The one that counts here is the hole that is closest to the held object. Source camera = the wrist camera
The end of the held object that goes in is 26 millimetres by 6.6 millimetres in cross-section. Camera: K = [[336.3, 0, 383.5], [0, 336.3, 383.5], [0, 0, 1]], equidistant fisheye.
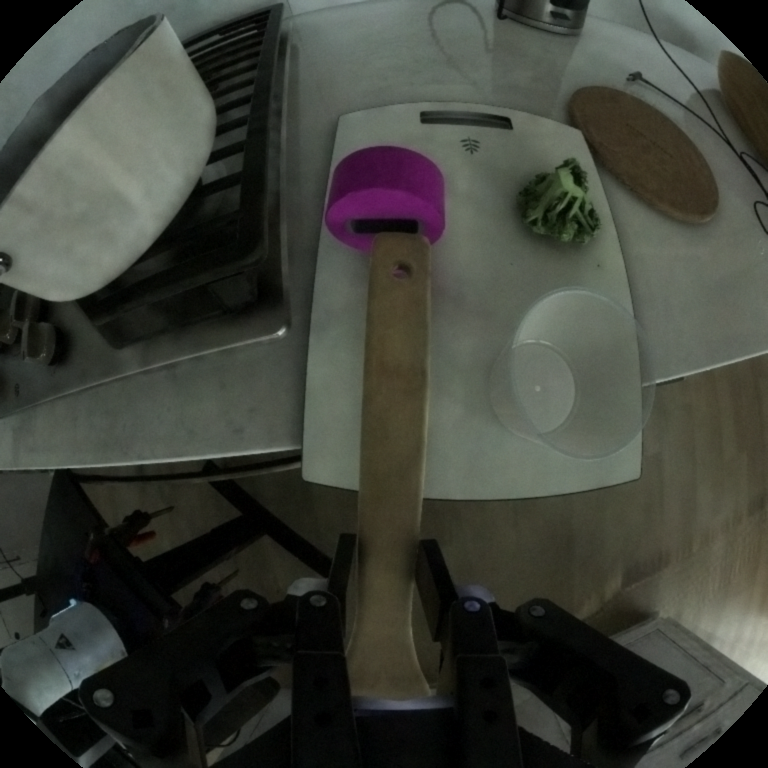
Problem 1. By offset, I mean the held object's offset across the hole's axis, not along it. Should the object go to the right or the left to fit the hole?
It should go to the left.

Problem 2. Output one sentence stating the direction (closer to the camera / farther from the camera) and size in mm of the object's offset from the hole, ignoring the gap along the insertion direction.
The object is 4.1 mm closer to the camera.

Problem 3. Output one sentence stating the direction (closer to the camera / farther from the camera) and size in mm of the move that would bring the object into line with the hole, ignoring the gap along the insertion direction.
Move it 4.1 mm farther from the camera.

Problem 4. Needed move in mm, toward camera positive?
-4.1 mm

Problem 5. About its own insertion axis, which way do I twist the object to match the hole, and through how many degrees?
Counterclockwise, through 7 degrees.

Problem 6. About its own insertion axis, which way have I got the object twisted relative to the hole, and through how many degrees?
Clockwise, through 7 degrees.

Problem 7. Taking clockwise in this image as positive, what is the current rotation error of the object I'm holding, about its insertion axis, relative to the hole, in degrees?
+7°
